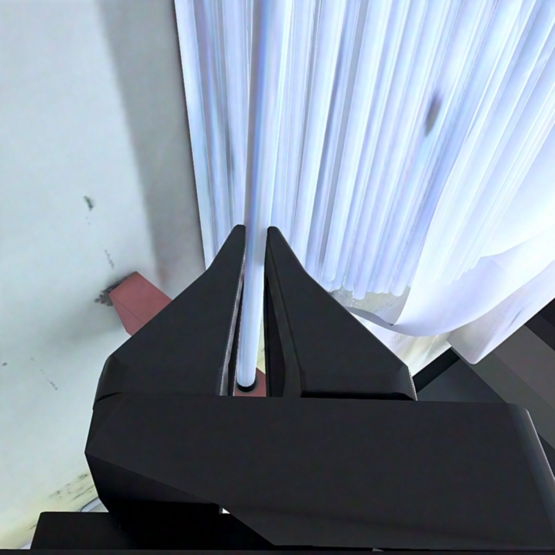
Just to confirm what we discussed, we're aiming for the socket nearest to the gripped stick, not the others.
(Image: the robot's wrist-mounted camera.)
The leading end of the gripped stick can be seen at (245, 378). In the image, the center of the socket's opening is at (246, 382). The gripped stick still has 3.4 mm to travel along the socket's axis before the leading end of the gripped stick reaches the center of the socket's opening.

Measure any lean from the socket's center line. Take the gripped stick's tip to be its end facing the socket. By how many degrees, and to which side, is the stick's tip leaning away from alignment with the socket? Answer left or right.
5 degrees, left
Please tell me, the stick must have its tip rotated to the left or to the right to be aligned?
To the right.
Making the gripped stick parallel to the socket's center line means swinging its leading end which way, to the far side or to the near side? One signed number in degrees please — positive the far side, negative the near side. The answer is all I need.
5
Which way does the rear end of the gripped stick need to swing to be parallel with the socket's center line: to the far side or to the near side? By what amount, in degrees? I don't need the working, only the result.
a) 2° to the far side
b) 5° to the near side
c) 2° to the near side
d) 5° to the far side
b
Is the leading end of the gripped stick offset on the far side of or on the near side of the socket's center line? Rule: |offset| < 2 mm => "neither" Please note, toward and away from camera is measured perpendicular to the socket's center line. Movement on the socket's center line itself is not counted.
neither
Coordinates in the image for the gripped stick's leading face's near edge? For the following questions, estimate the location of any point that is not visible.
(246, 387)
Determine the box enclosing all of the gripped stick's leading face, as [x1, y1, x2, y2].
[236, 370, 254, 387]
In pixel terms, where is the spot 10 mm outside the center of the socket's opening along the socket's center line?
(245, 372)
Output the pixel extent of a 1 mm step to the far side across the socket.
2.2
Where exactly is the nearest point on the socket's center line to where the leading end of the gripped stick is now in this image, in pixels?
(246, 379)
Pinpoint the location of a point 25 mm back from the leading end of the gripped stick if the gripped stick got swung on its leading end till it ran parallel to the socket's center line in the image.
(243, 352)
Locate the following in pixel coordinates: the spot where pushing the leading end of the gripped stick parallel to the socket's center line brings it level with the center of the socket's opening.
(246, 382)
